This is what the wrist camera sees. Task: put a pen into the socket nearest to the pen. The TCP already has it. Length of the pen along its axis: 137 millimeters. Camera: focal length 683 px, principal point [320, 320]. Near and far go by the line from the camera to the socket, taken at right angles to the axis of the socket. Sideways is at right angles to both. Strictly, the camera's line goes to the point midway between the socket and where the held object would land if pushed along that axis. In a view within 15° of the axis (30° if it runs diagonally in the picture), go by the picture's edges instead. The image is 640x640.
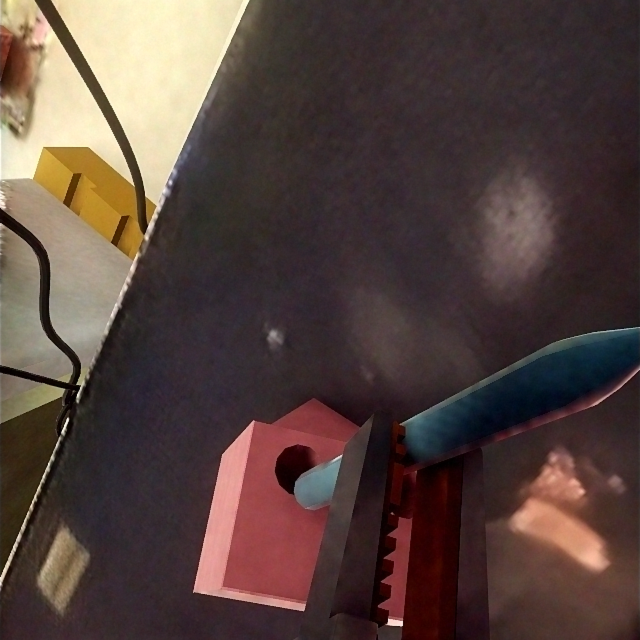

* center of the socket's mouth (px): [299, 470]
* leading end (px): [310, 491]
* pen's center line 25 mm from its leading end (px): [339, 478]
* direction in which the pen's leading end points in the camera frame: [-0.31, 0.35, 0.88]
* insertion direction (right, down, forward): [-0.30, 0.37, 0.88]
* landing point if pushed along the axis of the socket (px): [304, 494]
